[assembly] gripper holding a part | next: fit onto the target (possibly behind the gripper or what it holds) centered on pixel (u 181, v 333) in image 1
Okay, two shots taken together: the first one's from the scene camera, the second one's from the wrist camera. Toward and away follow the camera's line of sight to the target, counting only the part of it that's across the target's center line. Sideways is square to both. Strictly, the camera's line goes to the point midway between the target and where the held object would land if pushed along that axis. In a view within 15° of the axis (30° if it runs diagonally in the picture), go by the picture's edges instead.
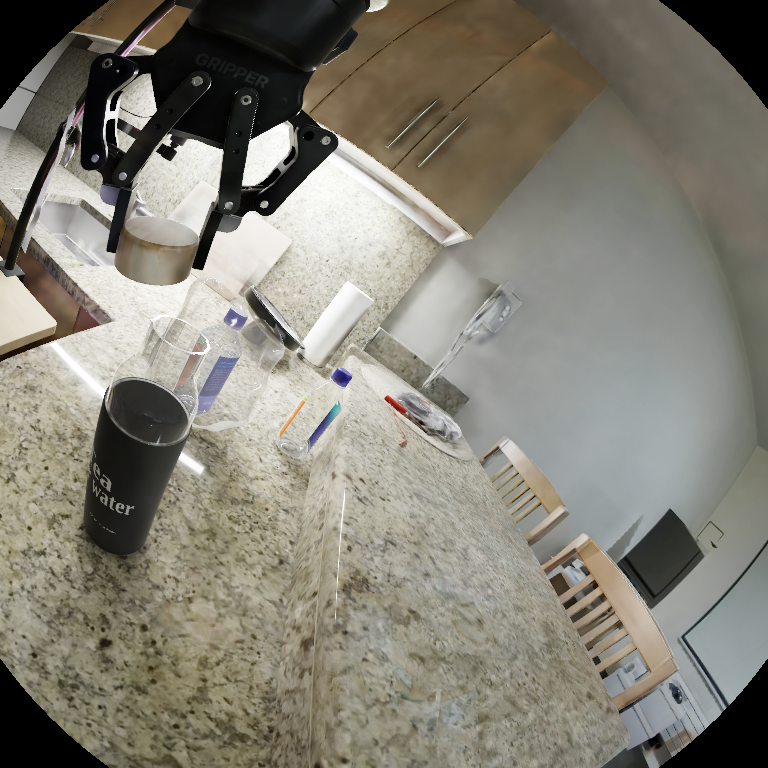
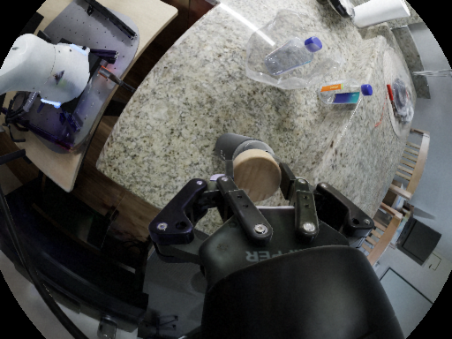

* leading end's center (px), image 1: (152, 265)
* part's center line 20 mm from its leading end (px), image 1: (160, 234)
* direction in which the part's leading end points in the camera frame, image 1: [-0.52, 0.72, 0.46]
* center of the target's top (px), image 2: (270, 170)
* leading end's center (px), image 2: (253, 171)
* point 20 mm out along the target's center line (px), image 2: (277, 175)
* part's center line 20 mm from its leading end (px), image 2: (256, 179)
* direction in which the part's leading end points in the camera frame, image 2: [0.01, -0.39, 0.92]
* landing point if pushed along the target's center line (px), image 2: (244, 164)
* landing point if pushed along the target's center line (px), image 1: (133, 307)
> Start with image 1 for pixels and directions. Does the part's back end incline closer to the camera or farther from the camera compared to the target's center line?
closer
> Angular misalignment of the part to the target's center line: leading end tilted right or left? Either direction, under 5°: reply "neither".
right
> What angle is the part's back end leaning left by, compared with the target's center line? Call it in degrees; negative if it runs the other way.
12
